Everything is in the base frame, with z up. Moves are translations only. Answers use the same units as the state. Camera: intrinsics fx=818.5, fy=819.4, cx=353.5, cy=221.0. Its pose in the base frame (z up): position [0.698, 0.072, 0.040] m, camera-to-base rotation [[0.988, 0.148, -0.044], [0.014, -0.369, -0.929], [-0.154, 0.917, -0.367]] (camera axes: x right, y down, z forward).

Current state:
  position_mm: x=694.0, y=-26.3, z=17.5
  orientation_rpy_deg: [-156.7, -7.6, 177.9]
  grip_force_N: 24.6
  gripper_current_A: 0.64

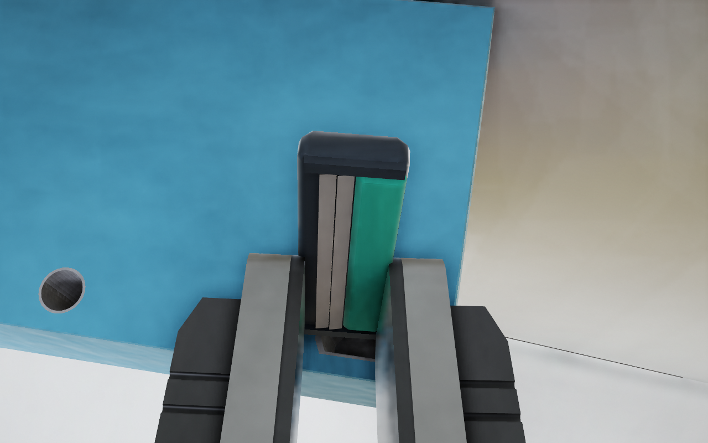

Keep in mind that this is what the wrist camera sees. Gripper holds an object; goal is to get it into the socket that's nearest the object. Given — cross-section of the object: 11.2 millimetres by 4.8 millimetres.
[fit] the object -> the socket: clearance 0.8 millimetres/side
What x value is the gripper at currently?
694.0 mm
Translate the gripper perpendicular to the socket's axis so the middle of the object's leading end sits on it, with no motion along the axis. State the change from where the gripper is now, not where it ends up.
x=3.3, y=0.4, z=0.0
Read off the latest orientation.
[-156.7, -7.6, 177.9]
